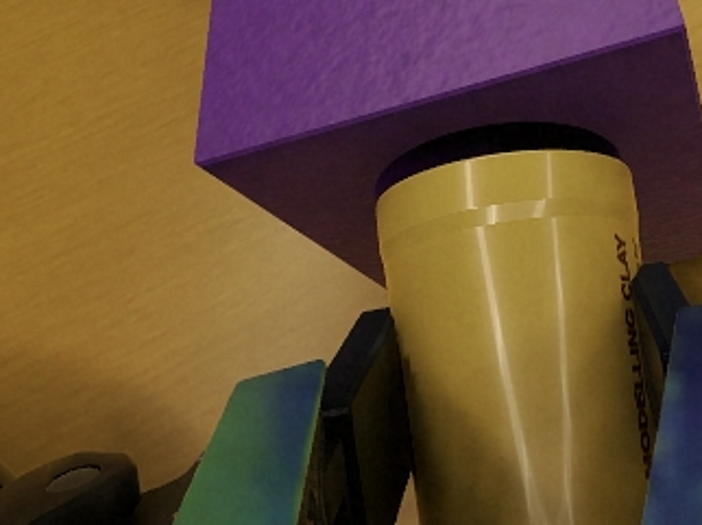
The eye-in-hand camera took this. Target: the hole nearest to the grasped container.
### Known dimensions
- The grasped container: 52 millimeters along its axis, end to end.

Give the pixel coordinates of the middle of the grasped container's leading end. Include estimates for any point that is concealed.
[506, 193]
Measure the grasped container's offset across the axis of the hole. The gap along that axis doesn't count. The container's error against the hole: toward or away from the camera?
Toward
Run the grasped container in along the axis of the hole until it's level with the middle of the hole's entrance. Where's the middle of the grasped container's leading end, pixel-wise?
[500, 159]
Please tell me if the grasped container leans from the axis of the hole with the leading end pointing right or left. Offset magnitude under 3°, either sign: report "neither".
neither
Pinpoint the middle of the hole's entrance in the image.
[501, 185]
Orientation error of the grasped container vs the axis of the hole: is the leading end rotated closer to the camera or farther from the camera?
Closer
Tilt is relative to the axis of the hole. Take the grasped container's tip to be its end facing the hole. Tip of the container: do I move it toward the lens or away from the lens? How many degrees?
Away from the lens, 8°
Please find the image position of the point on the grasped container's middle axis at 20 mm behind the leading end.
[521, 311]
